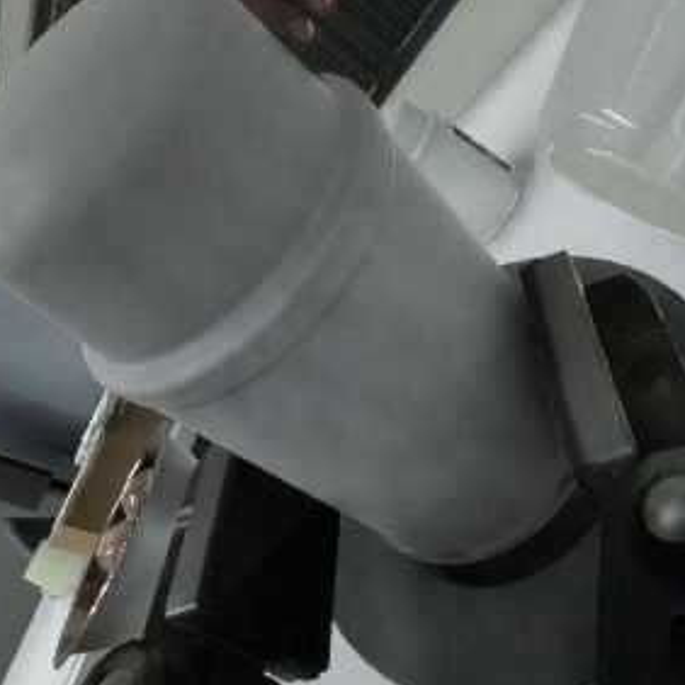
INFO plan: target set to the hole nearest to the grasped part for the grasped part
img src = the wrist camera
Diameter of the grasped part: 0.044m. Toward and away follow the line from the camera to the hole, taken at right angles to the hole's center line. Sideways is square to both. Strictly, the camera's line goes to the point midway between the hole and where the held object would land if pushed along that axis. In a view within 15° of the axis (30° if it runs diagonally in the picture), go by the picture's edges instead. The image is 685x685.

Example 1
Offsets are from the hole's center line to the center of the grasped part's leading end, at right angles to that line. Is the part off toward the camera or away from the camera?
away from the camera
